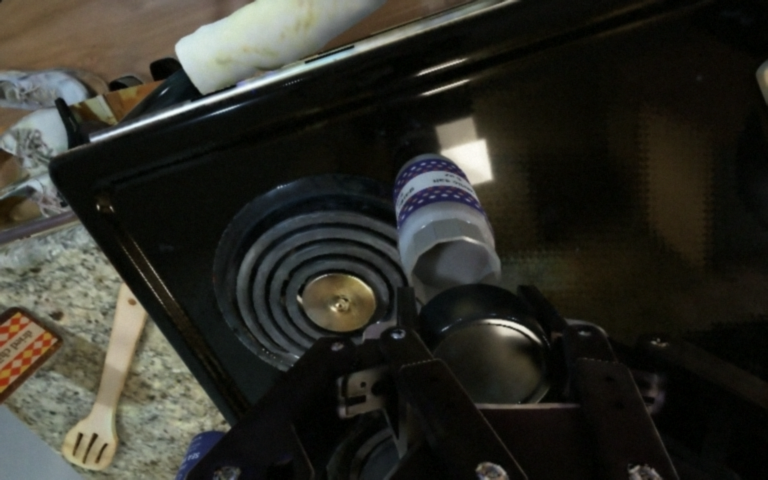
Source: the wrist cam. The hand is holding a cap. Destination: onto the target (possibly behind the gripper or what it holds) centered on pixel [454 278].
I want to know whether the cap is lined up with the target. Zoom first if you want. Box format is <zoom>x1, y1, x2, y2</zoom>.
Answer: <zoom>340, 190, 590, 440</zoom>
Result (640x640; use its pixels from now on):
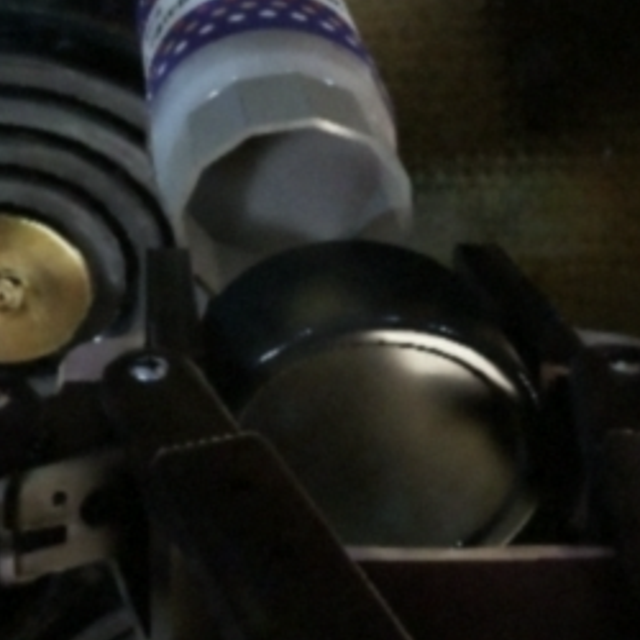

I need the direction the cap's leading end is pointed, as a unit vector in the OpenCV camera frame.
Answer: [0.01, -0.38, 0.93]

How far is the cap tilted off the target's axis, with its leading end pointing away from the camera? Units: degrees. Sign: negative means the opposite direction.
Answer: 6

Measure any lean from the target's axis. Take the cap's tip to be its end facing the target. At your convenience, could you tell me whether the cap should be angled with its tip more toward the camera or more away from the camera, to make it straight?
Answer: Toward

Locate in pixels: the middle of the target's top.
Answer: (292, 225)

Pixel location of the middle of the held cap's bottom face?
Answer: (339, 369)

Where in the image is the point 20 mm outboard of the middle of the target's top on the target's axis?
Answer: (313, 302)

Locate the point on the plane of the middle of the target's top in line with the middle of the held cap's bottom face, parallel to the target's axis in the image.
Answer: (312, 274)

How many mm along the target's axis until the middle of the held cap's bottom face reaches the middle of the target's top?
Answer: 23.4 mm

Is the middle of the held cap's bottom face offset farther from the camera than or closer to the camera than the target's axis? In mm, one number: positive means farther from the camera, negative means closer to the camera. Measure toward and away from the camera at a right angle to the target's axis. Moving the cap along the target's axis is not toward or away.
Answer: 10.5

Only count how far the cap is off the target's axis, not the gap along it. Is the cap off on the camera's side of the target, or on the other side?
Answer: the other side

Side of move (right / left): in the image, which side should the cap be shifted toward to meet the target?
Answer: Left

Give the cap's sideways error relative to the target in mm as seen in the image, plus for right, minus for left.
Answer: +0.9 mm

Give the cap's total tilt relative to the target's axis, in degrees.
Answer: 6°
